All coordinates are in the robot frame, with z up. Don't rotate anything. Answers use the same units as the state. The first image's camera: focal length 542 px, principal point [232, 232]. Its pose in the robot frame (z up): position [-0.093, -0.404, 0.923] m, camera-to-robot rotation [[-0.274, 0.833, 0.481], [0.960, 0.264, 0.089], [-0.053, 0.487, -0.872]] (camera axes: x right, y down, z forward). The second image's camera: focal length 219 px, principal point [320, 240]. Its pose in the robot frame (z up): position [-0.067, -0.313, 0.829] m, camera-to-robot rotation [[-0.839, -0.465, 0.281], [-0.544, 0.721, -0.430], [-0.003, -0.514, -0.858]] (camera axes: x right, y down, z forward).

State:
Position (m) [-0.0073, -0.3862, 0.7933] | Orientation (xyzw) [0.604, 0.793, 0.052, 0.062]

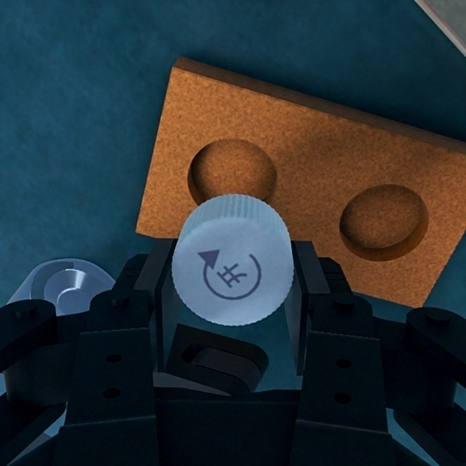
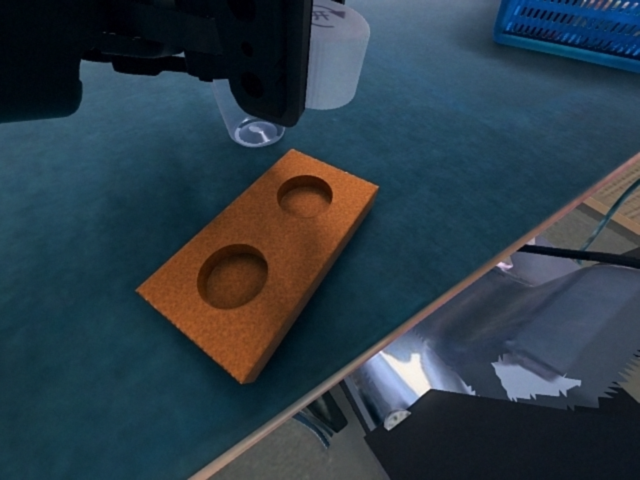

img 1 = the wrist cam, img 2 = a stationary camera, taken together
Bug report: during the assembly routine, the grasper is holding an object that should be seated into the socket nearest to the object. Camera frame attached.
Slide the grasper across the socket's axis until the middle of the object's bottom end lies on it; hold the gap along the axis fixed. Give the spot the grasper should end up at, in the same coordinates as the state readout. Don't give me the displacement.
[0.0028, -0.3879, 0.7933]
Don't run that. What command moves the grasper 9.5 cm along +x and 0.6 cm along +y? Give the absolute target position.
[0.0877, -0.3802, 0.7933]
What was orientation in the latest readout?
[0.604, 0.793, 0.052, 0.062]
